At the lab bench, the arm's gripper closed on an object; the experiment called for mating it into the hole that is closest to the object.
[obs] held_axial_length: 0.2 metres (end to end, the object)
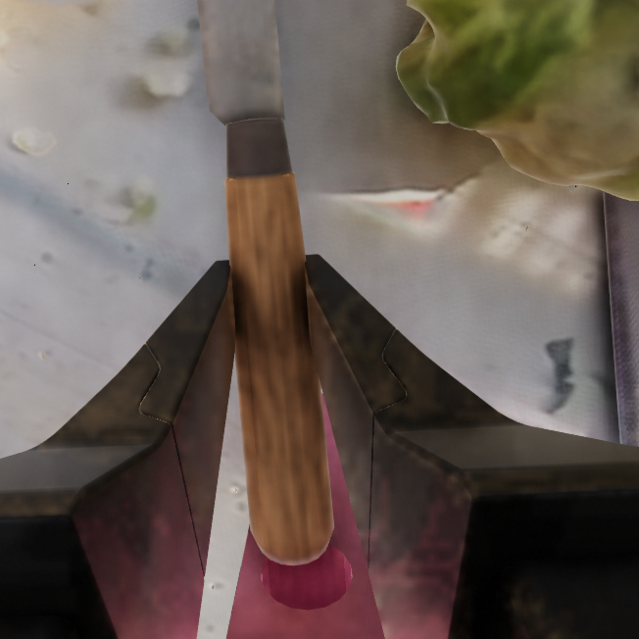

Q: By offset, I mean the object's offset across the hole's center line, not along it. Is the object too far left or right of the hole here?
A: left
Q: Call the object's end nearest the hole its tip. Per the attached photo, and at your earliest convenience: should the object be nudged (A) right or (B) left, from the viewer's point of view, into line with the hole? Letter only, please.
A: A
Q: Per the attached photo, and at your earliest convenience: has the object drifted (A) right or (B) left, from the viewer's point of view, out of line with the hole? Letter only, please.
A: B
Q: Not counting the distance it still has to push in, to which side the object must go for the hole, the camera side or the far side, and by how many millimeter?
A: To the camera side, 5 mm.
